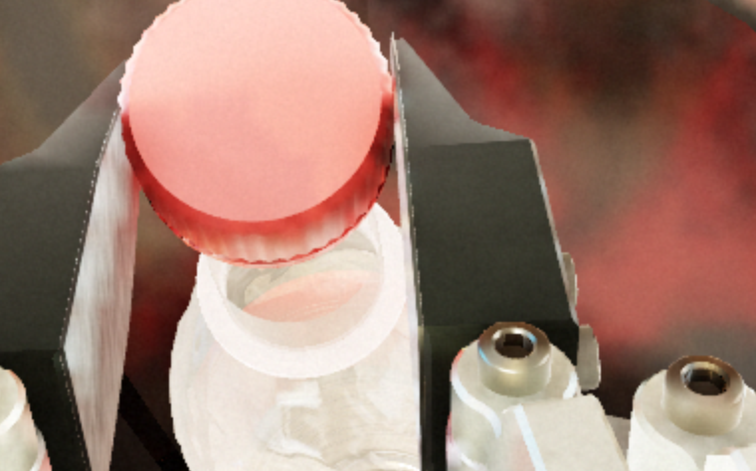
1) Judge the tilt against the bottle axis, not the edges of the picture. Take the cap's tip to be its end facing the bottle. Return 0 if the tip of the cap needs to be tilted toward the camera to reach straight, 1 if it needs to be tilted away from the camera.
0

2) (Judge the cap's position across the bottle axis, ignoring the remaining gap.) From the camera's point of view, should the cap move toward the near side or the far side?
Toward the far side.

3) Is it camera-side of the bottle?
Yes.
